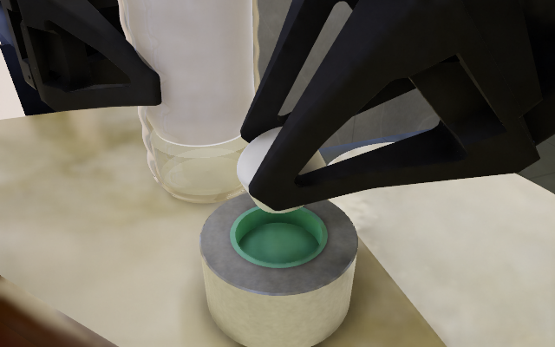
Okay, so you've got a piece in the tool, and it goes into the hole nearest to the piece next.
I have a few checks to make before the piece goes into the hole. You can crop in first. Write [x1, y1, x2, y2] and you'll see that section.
[220, 120, 390, 290]
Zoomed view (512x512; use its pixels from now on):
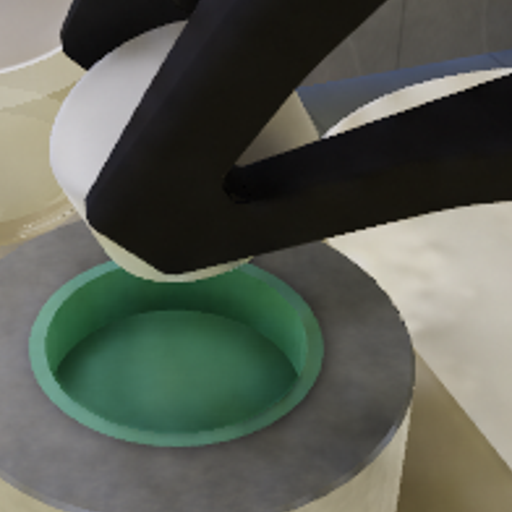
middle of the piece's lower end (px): [206, 183]
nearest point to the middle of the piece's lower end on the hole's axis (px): [176, 233]
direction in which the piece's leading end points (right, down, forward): [0.40, 0.64, 0.66]
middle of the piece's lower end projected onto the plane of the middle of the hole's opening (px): [204, 284]
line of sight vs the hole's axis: 49.1°

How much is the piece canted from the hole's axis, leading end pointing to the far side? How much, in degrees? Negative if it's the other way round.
+14.1

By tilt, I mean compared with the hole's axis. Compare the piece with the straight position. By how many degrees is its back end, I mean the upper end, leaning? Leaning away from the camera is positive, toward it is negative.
-14.1°
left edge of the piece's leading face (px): [97, 212]

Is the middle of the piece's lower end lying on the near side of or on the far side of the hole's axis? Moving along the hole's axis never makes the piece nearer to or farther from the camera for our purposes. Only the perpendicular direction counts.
far side

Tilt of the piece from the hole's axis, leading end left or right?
right

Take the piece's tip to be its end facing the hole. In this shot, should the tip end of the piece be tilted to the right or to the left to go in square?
It should be tilted to the left.

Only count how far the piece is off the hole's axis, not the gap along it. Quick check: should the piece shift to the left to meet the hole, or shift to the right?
It should shift to the left.

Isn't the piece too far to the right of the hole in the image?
Yes
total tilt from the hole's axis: 26.9°
